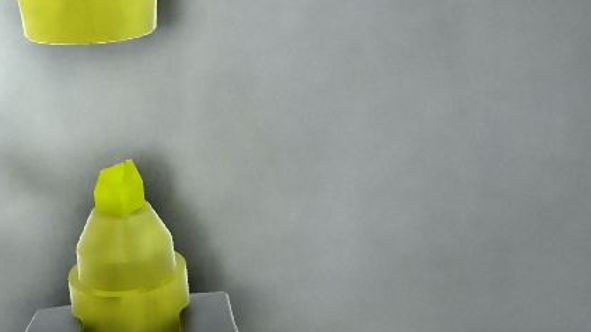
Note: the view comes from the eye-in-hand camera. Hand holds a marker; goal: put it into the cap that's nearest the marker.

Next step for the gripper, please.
It's lined up and straight, so guide it straight in.
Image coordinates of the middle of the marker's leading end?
(118, 158)
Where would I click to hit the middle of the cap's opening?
(91, 32)
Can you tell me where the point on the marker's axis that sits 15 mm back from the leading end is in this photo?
(129, 263)
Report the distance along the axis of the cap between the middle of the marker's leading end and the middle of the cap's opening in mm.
16.7 mm
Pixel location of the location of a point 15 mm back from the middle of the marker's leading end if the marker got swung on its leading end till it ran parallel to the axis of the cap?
(126, 263)
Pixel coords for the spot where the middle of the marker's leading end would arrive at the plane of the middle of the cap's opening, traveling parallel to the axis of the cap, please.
(107, 31)
